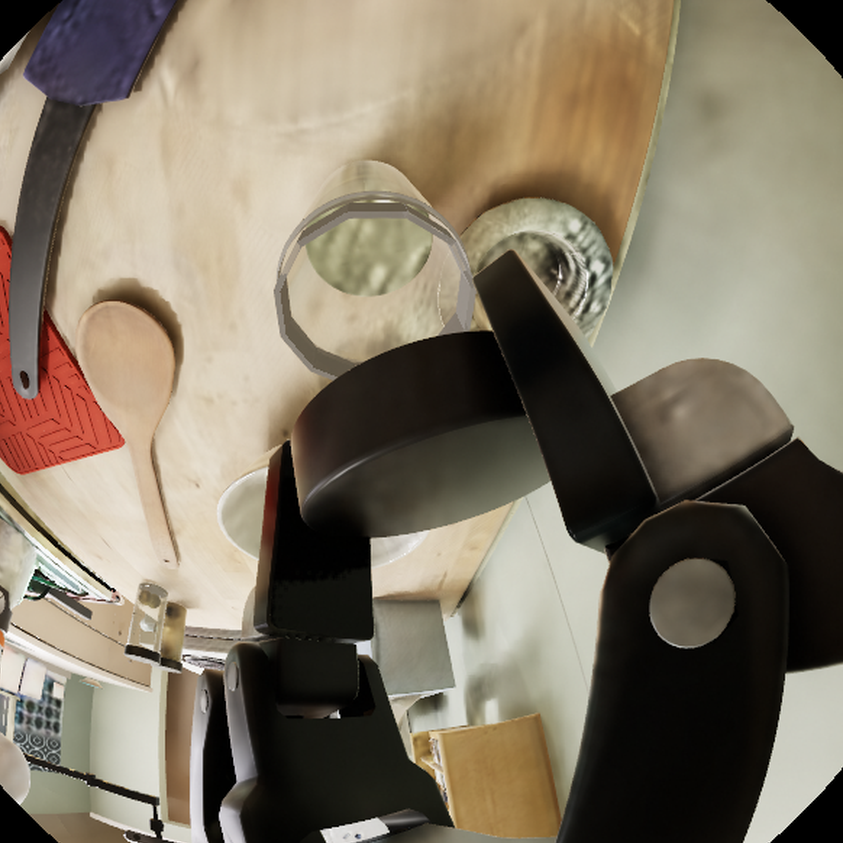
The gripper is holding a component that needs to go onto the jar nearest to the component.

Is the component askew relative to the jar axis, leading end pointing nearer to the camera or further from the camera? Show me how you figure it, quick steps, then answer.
If it were straight, the component would be seen about 46° from end-on
It's seen about 64° from end-on
Its back end leans 64 - 46 = 18° further from the camera, so its leading end points nearer to the camera
Answer: Nearer

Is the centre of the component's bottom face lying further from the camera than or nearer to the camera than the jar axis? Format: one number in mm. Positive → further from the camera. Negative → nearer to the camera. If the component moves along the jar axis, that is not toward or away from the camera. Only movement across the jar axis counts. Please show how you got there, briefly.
Leading end at [434, 428], jar at [376, 309]
Gap along the axis ≈ 26.3 mm
Pushed straight on, it lands at [413, 348]
Its miss has a component of 45.9 px further from the camera
Scale that way ≈ 3.85 px/mm
Offset = 45.9 / 3.85 = 11.9 mm
Answer: 11.9

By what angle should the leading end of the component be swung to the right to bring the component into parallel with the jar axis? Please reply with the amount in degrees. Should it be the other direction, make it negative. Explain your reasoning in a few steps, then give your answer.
Leading end at [434, 428]
10 mm back along its center line: [450, 479]
If it were straight, that would be at [445, 472]
The difference has a component of 4.5 px to the right
At about 6.06 px/mm, that's 4.5 / 6.06 = 0.7 mm
Its back end leans asin(0.7 / 10) = 4° that way, so its leading end points to the left
Answer: 4

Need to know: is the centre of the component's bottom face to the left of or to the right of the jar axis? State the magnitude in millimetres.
Right, 6.4 mm

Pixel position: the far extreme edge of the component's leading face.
[436, 475]

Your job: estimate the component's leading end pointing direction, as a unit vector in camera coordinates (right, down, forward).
[-0.25, -0.85, 0.46]
